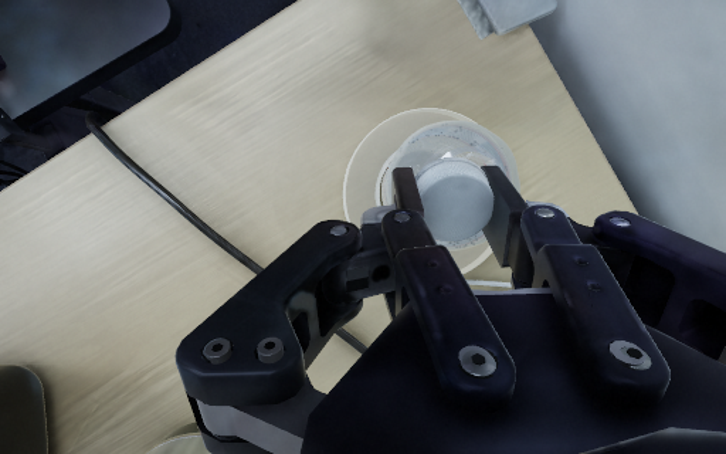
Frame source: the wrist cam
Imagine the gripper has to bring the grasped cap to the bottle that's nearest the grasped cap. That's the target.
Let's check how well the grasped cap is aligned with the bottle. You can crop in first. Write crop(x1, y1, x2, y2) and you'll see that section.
crop(370, 100, 560, 290)
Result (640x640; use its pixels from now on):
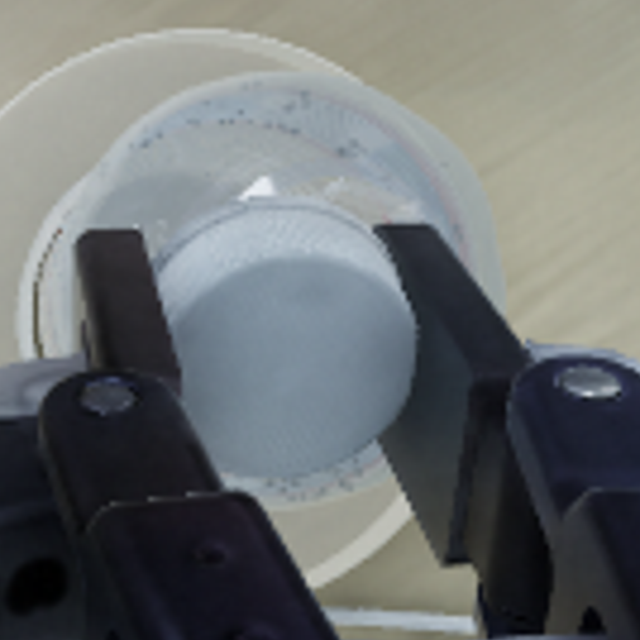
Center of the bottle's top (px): (349, 280)
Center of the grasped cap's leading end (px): (264, 316)
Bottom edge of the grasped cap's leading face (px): (249, 429)
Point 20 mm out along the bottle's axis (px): (394, 272)
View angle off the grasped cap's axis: 30°

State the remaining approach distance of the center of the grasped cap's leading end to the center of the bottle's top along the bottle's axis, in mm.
Can't tell exactly from nearly end-on: probably 10 to 29 mm. A look from the side would help.
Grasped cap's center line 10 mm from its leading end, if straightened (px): (281, 315)
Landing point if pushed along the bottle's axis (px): (244, 318)

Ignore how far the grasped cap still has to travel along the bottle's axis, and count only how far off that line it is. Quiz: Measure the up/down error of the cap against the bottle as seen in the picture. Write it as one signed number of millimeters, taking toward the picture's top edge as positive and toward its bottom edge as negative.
-4 mm

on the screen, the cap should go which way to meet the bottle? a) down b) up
b

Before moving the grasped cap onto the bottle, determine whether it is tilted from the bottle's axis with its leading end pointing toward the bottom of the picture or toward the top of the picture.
Up

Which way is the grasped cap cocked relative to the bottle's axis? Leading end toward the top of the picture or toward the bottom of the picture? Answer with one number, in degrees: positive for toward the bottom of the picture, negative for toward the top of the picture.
-28

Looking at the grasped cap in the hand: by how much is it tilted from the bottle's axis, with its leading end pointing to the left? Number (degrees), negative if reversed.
2
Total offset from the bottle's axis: 13 mm
